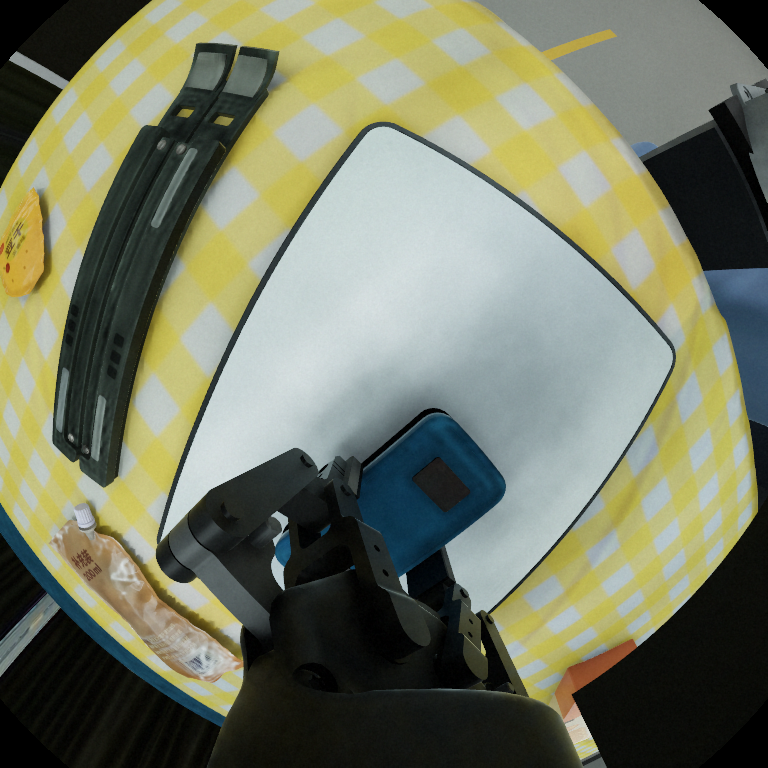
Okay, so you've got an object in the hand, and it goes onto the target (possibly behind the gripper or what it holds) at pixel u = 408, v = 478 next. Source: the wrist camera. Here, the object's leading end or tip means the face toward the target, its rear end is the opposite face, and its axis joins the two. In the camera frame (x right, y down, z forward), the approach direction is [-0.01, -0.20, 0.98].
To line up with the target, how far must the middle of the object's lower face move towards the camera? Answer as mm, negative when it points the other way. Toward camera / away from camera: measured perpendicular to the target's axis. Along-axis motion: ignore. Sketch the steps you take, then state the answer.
Leading end at x=385, y=507, target at x=408, y=478
Gap along the axis ≈ 4.9 mm
Pushed straight on, it lands at x=385, y=502
Its miss has a component of 22.0 px away from the camera
Scale that way ≈ 1.63 px/mm
Offset = 22.0 / 1.63 = 13.5 mm
=> 13.5
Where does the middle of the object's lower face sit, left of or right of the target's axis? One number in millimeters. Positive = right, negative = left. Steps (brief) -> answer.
Leading end at x=385, y=507, target at x=408, y=478
Gap along the axis ≈ 4.9 mm
Pushed straight on, it lands at x=385, y=502
Its miss has a component of 24.9 px left
Scale that way ≈ 1.9 px/mm
Offset = 24.9 / 1.9 = 13.1 mm
=> -13.1
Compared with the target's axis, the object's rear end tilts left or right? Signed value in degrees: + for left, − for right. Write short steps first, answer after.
Leading end at x=385, y=507
20 mm back along its center line: x=386, y=526
If it were straight, that would be at x=385, y=528
The difference has a component of 0.9 px right
At about 2.12 px/mm, that's 0.9 / 2.12 = 0.4 mm
Its rear end leans asin(0.4 / 20) = 1° that way, so its leading end points left
=> -1
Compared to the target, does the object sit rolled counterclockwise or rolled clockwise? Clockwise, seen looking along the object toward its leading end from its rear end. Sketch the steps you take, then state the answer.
Across its leading end, its midline runs from x=312, y=561 to x=469, y=437
Matched to the target, that would run from x=334, y=575 to x=445, y=418
So it's rolled about 17° clockwise
=> clockwise
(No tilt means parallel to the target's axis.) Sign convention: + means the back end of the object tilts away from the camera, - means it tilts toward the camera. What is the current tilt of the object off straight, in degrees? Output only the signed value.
-4
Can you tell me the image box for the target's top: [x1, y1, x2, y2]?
[152, 112, 681, 670]
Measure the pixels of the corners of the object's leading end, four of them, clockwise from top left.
x=277, y=530, x=435, y=398, x=498, y=472, x=344, y=587
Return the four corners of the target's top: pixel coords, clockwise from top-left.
x=374, y=112, x=681, y=353, x=420, y=670, x=152, y=548
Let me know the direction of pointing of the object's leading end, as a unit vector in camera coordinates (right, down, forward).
[-0.02, -0.13, 0.99]
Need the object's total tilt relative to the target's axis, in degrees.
4°
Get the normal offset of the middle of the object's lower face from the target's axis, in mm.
18.9 mm
